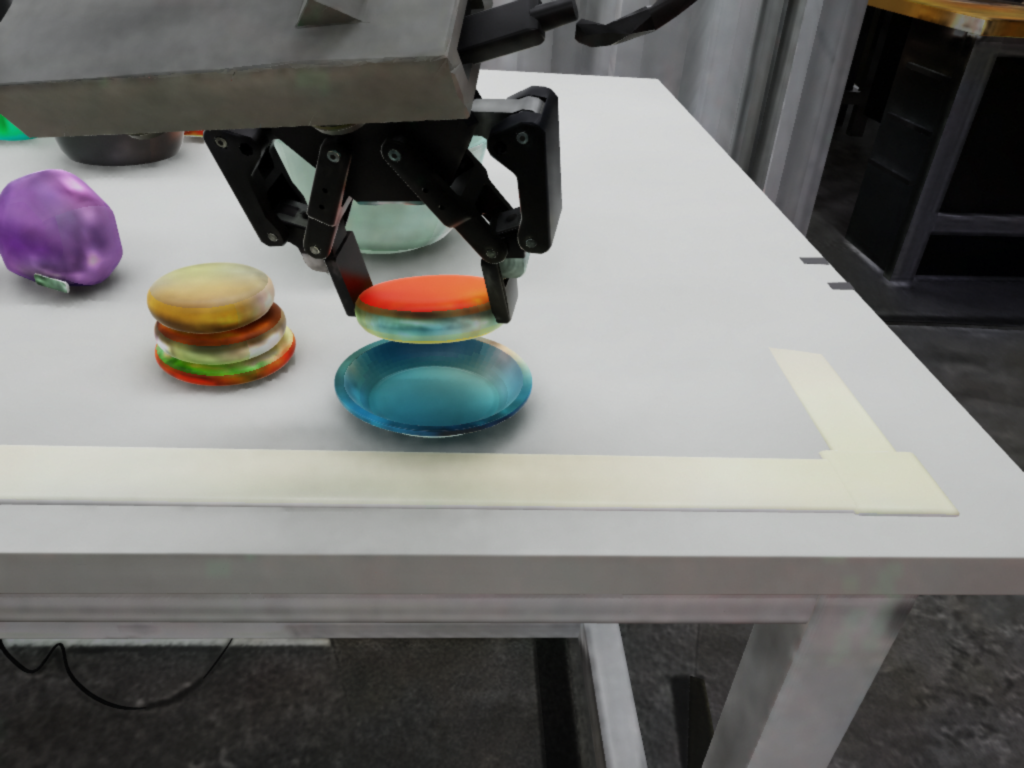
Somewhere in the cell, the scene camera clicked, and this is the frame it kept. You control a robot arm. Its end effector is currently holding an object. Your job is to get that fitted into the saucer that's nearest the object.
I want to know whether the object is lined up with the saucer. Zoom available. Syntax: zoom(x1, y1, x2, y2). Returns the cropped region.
zoom(250, 190, 590, 530)
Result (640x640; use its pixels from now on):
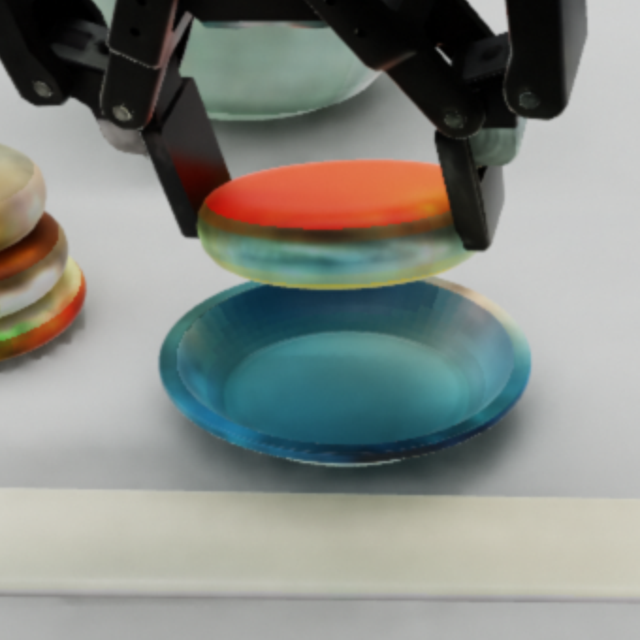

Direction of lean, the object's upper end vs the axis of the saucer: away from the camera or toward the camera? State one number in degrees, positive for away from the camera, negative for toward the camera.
13

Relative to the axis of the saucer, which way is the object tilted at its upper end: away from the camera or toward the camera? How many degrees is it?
away, 13°

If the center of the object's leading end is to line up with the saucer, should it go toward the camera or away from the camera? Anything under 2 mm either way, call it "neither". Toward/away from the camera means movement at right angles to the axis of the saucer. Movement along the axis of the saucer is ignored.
neither

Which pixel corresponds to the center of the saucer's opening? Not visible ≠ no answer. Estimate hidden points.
(346,352)

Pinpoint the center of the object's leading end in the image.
(346,256)

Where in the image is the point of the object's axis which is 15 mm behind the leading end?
(343,200)

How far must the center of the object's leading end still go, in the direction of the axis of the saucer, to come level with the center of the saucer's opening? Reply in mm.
29 mm

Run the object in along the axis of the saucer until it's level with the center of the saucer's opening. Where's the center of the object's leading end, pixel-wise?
(346,352)
